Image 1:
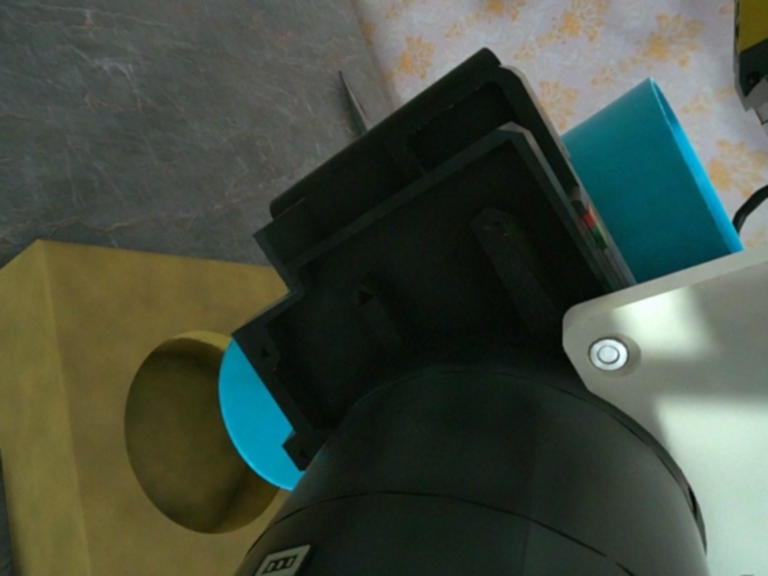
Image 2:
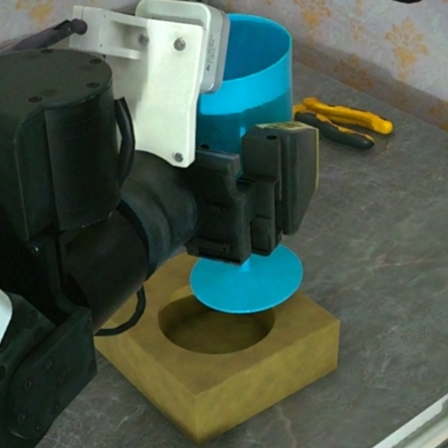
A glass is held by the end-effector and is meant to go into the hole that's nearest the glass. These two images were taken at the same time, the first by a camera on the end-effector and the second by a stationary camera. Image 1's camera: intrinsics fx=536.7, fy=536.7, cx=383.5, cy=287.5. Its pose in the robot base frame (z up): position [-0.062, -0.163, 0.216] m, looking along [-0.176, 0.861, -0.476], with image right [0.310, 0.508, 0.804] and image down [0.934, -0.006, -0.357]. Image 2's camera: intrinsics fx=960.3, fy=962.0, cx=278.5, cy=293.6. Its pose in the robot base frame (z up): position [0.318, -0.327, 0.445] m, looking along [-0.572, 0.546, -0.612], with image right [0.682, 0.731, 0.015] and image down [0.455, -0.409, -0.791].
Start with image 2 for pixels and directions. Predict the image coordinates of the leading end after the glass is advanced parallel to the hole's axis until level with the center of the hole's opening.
(246, 296)
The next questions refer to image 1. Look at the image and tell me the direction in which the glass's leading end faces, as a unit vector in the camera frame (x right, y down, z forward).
[-0.74, 0.37, 0.56]
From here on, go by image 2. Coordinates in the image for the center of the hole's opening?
(216, 315)
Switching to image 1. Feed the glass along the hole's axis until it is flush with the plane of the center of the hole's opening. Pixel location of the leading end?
(266, 407)
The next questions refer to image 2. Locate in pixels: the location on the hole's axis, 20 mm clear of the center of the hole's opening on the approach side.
(216, 291)
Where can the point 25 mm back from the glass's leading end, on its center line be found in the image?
(242, 245)
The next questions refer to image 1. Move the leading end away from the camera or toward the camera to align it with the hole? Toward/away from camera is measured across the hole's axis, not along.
Toward
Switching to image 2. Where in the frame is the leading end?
(246, 275)
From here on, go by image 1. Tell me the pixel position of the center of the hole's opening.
(218, 425)
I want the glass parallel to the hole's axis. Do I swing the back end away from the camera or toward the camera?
Away
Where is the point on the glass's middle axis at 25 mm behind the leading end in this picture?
(337, 380)
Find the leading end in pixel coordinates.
(296, 396)
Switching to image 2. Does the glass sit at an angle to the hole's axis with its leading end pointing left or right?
Right
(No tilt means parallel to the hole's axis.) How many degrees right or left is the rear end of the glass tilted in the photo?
5° left.
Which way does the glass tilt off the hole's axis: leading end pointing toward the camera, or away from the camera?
Away
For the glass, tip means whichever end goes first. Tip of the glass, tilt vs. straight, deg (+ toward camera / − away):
-3°
